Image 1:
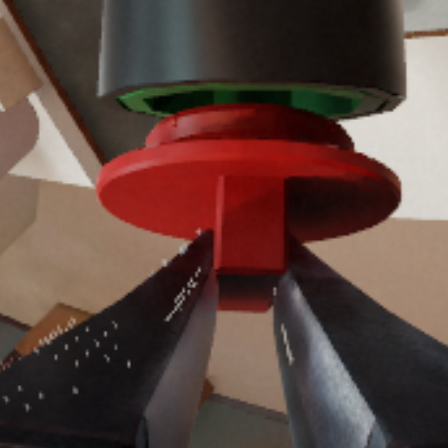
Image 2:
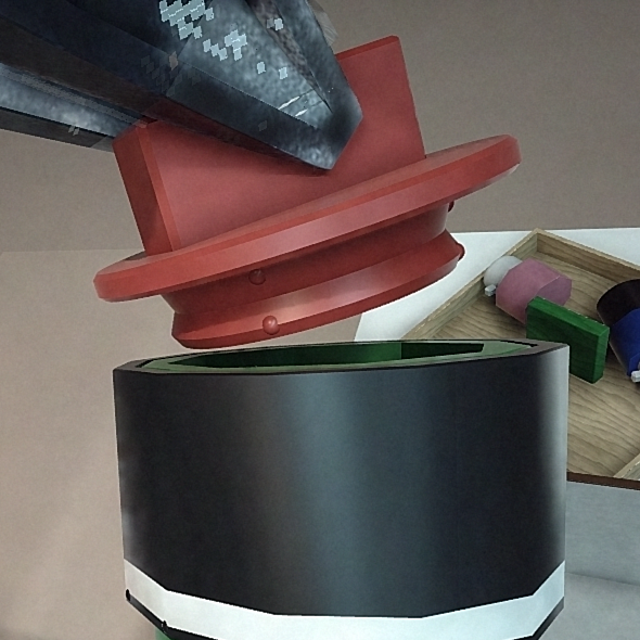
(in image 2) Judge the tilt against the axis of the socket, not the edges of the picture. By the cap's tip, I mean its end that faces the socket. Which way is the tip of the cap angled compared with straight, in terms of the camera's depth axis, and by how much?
Away from the camera, 10°

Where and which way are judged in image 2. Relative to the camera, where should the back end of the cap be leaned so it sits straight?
Away from the camera

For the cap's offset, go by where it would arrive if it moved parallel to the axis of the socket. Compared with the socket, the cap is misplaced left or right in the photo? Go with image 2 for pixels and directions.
Left

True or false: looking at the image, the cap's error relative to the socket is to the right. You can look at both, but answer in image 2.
False

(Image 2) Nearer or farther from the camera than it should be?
nearer

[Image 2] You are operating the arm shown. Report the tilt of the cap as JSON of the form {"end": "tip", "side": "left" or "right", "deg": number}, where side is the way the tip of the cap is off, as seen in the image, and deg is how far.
{"end": "tip", "side": "right", "deg": 13}

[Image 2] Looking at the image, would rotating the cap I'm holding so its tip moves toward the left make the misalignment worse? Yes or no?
No
